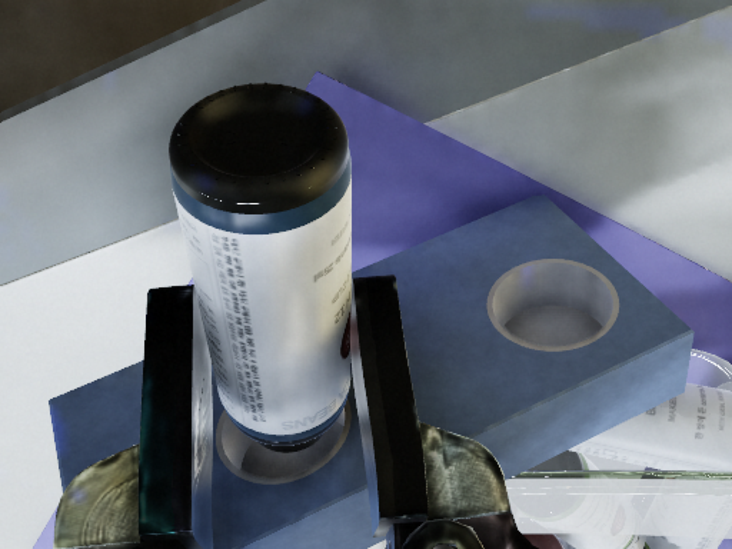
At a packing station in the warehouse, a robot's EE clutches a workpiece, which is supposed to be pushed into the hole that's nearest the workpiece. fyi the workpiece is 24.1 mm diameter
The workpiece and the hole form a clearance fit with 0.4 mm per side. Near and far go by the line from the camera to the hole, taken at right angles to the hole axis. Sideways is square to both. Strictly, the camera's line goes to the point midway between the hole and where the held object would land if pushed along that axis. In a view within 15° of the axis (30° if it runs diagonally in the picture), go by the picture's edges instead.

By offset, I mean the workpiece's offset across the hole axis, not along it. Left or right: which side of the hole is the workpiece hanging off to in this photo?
right
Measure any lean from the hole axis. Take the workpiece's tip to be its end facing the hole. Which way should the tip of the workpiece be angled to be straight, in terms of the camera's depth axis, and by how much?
Toward the camera, 9.8°
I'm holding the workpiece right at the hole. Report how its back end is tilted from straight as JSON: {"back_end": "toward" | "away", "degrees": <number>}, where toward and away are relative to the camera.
{"back_end": "toward", "degrees": 9.8}
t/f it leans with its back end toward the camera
true
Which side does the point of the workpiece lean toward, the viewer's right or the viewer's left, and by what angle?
The viewer's left, 7.5°
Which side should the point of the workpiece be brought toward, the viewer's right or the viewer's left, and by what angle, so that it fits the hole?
The viewer's right, 7.5°
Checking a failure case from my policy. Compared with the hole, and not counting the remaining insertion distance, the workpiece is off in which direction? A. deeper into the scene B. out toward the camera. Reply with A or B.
B
